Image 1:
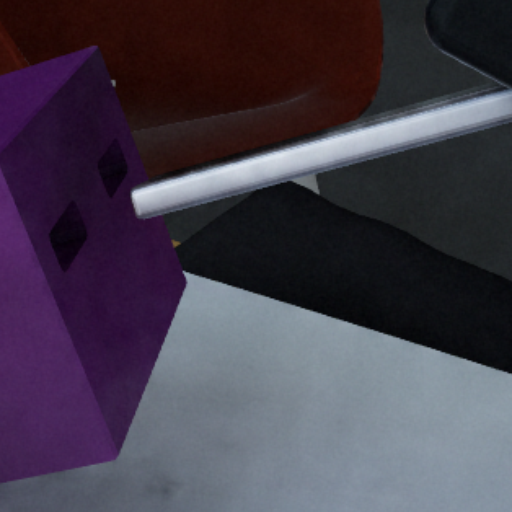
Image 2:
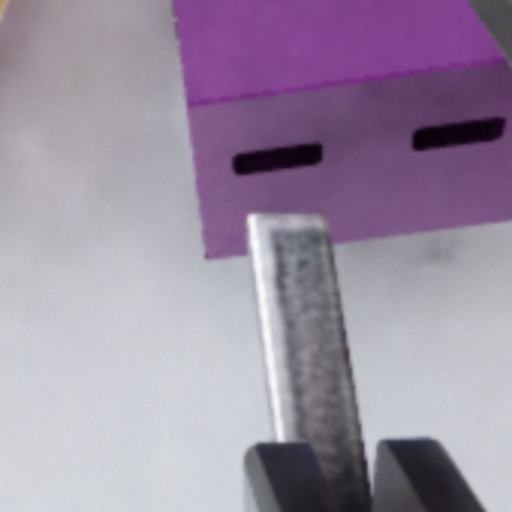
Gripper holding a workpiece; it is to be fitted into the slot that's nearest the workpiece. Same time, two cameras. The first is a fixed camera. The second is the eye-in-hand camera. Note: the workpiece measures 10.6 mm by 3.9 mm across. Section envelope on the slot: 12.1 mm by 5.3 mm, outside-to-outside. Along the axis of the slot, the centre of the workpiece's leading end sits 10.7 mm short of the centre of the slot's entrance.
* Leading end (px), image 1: (143, 198)
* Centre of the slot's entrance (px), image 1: (69, 235)
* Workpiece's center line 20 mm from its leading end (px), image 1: (306, 154)
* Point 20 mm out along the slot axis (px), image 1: (224, 193)
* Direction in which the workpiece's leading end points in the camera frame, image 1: [-0.91, 0.24, 0.33]
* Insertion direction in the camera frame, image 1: [-0.92, 0.25, 0.32]
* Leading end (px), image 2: (285, 217)
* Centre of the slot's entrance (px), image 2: (277, 159)
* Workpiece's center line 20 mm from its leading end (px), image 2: (304, 353)
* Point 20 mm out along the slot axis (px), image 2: (297, 287)
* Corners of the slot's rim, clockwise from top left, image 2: (231, 154), (322, 141), (322, 164), (233, 176)
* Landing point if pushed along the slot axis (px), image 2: (274, 150)
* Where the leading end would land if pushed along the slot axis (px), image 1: (62, 220)
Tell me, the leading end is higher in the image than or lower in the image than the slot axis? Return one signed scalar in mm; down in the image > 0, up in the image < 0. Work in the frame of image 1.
-1.9
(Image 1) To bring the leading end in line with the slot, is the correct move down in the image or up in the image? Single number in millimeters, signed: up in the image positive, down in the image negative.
-1.9
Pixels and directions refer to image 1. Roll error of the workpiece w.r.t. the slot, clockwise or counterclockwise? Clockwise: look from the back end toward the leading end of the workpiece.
Clockwise
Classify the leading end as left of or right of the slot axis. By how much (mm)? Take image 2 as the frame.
0.2 mm left
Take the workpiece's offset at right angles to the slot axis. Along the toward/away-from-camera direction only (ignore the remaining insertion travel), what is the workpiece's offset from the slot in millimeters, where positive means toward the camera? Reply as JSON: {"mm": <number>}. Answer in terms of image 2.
{"mm": 2.1}
